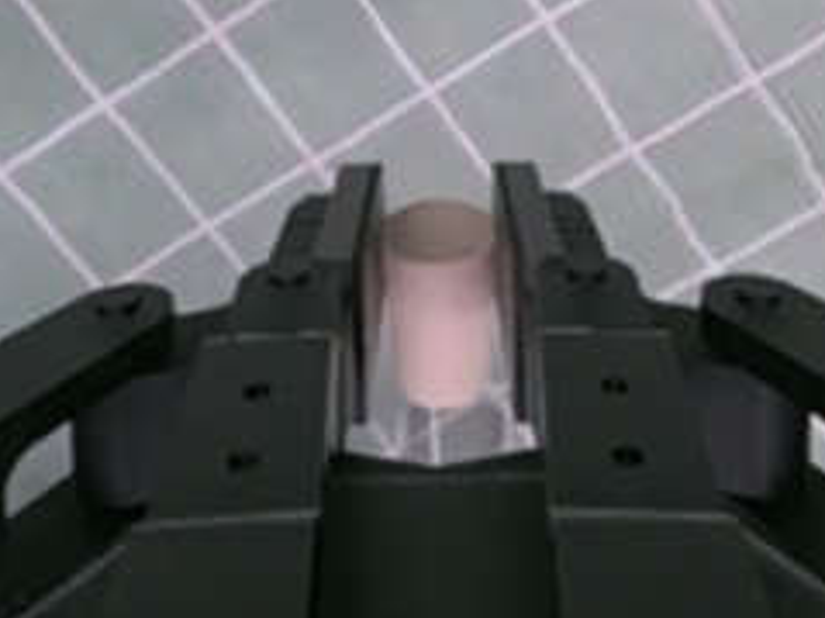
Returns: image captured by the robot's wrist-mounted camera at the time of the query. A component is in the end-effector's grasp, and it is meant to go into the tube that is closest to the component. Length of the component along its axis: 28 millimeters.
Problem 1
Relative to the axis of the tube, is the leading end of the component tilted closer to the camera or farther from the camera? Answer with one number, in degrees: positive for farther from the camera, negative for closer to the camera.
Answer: -1

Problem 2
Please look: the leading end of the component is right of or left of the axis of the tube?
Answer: left

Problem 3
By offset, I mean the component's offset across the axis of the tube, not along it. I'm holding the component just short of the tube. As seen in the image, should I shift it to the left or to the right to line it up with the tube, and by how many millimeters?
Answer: To the right, 1.8 mm

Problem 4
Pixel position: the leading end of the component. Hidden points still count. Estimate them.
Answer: [442, 376]

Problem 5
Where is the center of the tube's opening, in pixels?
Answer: [453, 425]

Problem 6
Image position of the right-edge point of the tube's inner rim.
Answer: [504, 423]

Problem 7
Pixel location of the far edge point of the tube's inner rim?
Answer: [452, 387]

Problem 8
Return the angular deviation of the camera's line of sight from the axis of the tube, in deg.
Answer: 46°

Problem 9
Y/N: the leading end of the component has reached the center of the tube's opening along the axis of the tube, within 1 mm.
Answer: no

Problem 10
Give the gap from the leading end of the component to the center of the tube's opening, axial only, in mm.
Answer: 10.2 mm

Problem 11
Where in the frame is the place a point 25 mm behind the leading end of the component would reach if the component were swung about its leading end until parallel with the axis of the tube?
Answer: [438, 245]

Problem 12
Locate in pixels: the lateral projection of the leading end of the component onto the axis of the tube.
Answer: [452, 375]

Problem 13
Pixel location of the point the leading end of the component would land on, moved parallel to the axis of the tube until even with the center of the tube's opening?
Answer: [443, 426]
